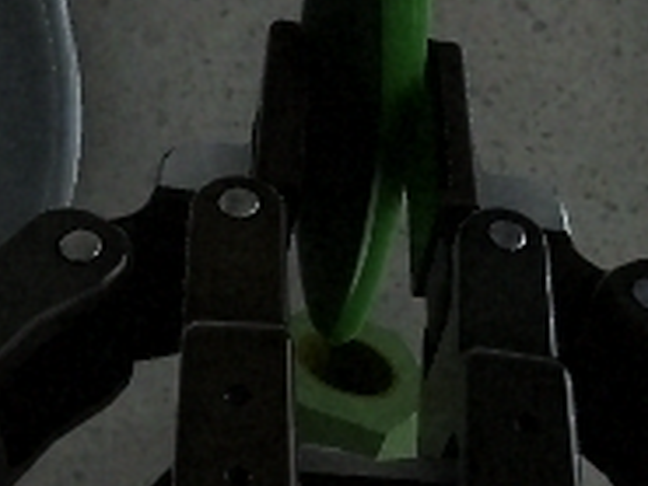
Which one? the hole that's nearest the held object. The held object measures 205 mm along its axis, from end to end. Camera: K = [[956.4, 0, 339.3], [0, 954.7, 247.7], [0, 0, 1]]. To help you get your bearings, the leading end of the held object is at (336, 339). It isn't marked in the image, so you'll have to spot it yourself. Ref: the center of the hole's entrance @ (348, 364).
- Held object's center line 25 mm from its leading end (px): (344, 234)
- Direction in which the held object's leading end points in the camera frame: [-0.06, 0.80, 0.59]
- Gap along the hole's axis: 0.0053 m
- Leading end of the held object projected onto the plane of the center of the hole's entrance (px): (327, 359)
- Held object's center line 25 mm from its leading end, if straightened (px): (379, 234)
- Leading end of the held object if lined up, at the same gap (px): (357, 343)

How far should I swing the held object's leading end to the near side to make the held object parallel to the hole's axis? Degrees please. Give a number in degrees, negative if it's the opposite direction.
8.5

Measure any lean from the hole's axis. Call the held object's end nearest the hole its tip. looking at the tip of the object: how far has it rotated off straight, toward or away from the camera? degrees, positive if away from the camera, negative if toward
+8.5°

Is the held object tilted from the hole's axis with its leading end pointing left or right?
Right

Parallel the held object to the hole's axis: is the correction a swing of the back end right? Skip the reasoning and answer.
Yes
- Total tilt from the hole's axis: 15.8 degrees
